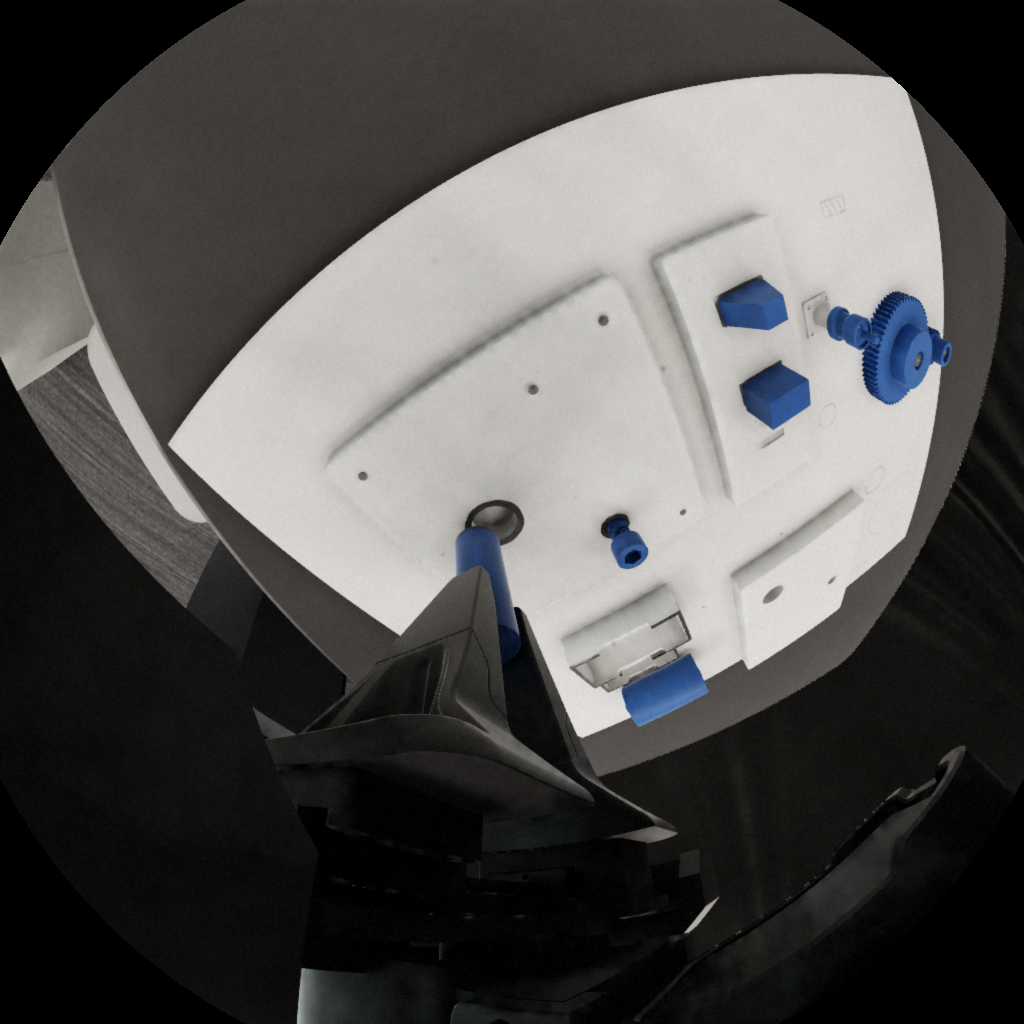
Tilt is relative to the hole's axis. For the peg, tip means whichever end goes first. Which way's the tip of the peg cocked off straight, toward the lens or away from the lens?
Away

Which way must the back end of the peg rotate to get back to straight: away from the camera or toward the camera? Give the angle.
Away from the camera, 9.5°

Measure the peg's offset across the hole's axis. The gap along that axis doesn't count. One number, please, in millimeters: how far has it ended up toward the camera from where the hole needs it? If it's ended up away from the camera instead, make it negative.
-2.5 mm

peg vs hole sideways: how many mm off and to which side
7.5 mm, left
